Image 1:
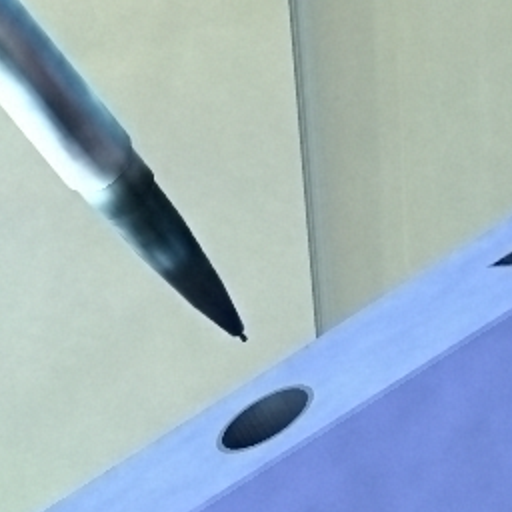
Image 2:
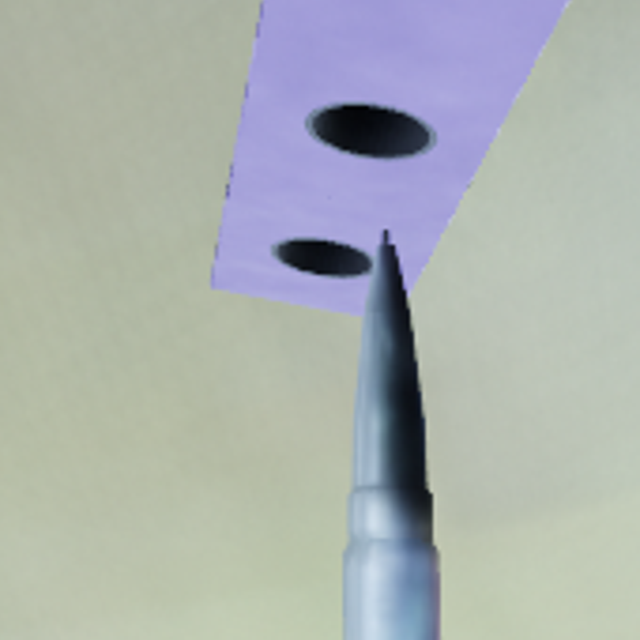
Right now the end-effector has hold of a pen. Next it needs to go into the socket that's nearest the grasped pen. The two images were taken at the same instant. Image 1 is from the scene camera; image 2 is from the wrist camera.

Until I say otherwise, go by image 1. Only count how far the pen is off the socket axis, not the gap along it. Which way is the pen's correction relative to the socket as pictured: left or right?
Left

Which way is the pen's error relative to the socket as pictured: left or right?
Right

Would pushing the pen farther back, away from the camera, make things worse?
No

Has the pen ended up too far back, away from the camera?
No

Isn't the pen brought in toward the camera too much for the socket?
Yes

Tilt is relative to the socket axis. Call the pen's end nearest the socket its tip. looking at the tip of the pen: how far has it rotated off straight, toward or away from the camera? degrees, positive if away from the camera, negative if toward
+13°

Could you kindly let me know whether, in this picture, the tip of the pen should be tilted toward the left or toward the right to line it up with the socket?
The tip should be tilted toward the left.

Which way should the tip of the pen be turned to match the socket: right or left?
Left
